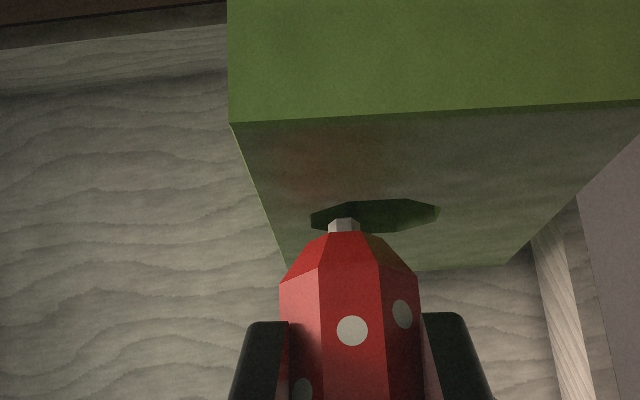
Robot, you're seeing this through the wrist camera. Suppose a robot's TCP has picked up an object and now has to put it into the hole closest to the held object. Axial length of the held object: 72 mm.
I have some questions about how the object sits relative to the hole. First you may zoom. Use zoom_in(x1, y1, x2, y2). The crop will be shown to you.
zoom_in(210, 70, 540, 400)
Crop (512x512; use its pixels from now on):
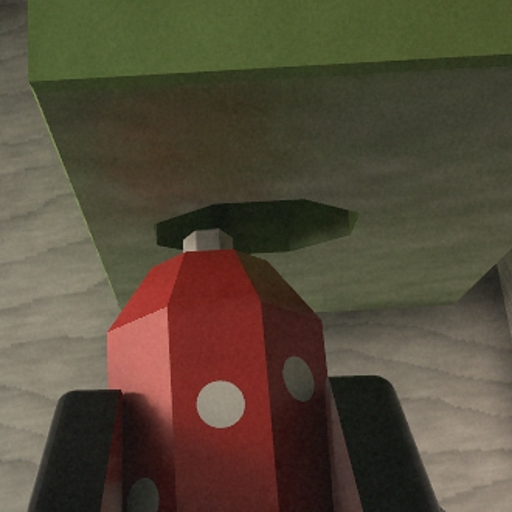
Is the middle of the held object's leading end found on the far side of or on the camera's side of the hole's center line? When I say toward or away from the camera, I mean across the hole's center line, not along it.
Camera's side
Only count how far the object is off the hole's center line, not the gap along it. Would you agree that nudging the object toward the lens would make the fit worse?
Yes
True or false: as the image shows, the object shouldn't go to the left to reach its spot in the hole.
True
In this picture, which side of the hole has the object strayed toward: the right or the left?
It has strayed toward the left.
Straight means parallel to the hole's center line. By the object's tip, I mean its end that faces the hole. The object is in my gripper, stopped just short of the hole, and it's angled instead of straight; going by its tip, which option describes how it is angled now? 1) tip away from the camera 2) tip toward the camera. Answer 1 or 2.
1
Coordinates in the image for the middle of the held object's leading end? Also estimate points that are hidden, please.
(207, 237)
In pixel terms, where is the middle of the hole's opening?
(255, 229)
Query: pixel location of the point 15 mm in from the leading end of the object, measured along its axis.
(216, 368)
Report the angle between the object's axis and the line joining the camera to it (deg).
65.9
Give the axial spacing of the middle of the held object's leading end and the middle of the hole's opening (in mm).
1.4
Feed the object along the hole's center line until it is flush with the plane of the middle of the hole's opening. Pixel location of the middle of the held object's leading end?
(206, 225)
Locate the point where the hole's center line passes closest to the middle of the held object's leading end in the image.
(255, 242)
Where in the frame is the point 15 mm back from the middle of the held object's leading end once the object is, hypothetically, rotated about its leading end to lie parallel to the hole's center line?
(215, 373)
